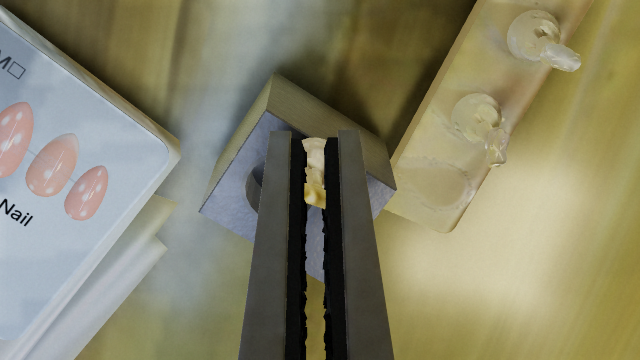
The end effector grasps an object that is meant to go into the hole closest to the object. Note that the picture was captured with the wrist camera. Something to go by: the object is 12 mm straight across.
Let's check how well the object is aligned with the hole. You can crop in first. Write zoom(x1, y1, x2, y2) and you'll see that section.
zoom(180, 60, 420, 300)
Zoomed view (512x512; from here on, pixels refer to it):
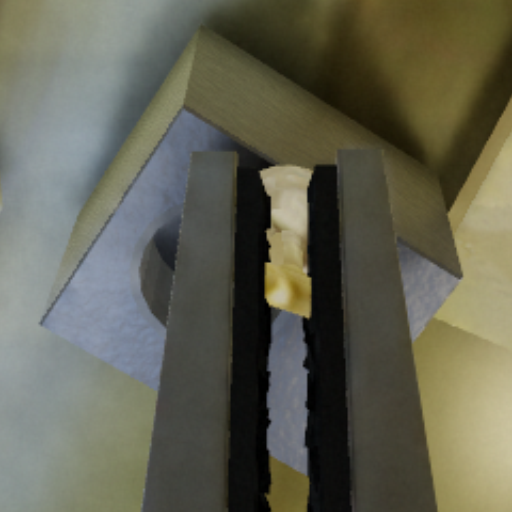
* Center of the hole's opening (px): (215, 277)
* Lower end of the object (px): (286, 223)
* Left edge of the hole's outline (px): (138, 272)
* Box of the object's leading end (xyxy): [226, 164, 346, 280]
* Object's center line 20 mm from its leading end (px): (286, 287)
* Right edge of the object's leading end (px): (346, 227)
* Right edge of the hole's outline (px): (291, 282)
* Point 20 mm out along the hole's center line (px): (204, 368)
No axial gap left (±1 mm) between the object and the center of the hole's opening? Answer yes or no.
Yes
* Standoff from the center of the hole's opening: 0.9 mm
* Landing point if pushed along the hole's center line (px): (286, 219)
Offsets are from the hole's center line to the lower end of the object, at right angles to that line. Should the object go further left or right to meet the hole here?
left
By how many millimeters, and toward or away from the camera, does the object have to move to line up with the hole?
6.9 mm away from the camera.
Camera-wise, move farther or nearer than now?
Farther
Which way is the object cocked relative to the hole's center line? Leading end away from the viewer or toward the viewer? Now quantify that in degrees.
Away, 6°
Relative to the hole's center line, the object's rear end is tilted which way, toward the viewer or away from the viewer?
Toward
